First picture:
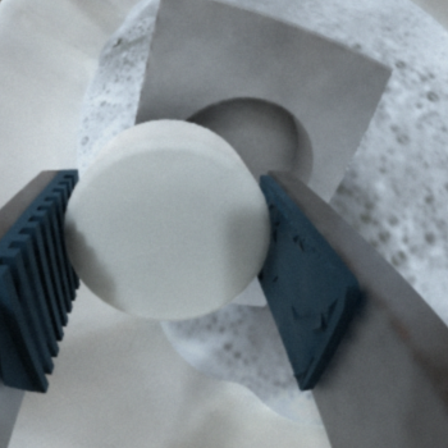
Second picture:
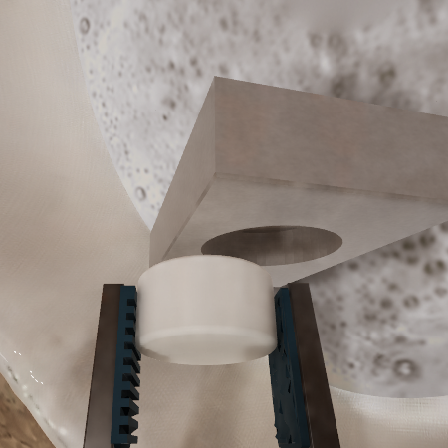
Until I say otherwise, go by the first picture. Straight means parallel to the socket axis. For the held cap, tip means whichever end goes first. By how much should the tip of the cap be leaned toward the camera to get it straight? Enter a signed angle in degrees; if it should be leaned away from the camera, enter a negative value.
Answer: 12.4°

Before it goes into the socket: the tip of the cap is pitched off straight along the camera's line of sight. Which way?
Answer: Away from the lens

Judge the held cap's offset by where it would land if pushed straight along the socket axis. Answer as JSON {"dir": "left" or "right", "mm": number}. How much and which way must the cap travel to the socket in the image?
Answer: {"dir": "right", "mm": 19.8}

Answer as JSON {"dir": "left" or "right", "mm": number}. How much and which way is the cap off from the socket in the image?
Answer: {"dir": "left", "mm": 19.8}

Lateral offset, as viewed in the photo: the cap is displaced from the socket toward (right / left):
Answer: Left

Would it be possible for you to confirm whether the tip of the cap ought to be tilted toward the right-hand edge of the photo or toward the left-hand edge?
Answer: It ought to be tilted toward the right-hand edge.
